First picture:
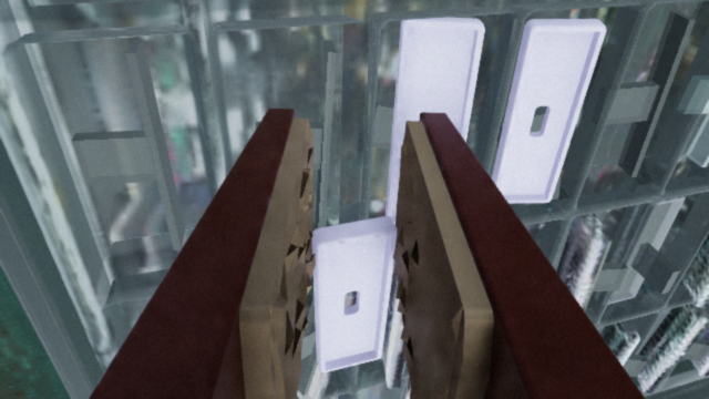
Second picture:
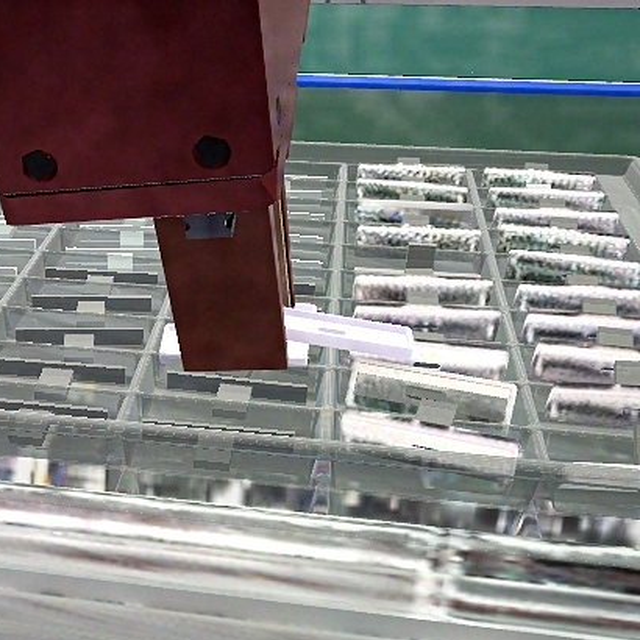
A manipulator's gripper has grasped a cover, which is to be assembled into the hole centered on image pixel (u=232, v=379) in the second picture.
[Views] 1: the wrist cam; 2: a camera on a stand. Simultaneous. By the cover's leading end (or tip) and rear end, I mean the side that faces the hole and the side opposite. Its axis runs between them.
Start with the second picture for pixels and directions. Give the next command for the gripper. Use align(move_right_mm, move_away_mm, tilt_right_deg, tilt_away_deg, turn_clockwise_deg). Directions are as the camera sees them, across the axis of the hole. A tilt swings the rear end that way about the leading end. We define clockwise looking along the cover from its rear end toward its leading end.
align(-21.2, -5.4, -6, 1, 2)
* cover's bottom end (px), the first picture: [349, 295]
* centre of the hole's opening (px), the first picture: [297, 162]
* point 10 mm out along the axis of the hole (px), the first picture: [312, 200]
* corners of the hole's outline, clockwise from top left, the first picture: [206, 32], [369, 22], [357, 249], [240, 271]
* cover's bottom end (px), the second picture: [330, 337]
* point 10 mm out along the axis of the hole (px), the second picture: [235, 339]
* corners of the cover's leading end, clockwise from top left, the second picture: [252, 314], [408, 339], [411, 361], [250, 335]
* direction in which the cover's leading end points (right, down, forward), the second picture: [-0.09, 0.86, 0.51]
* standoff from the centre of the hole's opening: 9.9 mm
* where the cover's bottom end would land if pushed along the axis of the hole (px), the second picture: [326, 376]
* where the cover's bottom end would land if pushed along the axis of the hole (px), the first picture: [333, 256]
